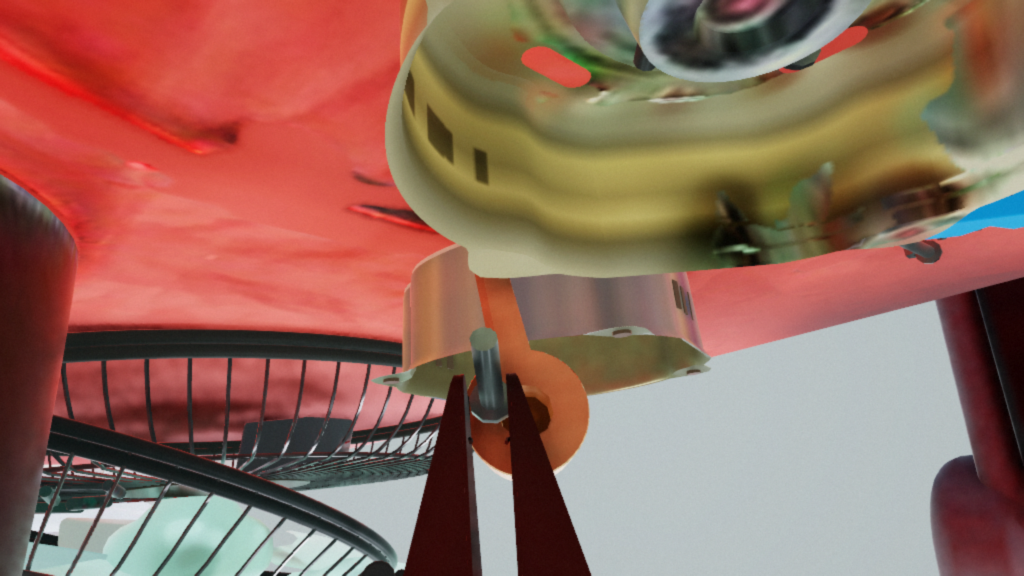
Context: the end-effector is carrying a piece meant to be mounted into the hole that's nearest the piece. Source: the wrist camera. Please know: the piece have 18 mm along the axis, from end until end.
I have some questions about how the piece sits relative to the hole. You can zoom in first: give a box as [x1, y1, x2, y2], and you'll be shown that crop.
[390, 290, 570, 470]
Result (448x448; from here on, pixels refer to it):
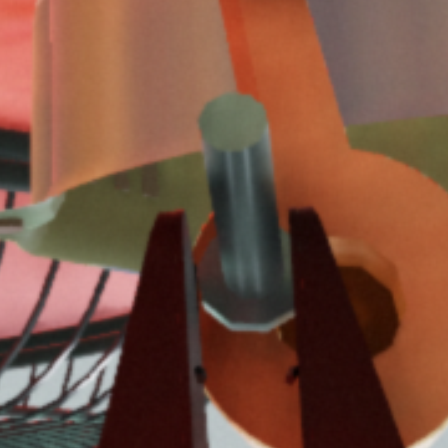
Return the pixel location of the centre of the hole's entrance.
(338,302)
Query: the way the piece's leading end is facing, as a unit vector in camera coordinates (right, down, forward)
[0.04, 0.60, 0.80]
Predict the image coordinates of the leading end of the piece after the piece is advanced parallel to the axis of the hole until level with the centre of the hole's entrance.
(264,314)
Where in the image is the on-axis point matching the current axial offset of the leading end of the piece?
(337,278)
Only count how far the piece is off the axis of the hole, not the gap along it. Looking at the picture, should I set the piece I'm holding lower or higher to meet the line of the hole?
higher
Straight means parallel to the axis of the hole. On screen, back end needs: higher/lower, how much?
Lower, 18.3°
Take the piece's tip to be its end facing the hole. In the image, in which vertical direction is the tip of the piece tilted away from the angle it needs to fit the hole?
Down
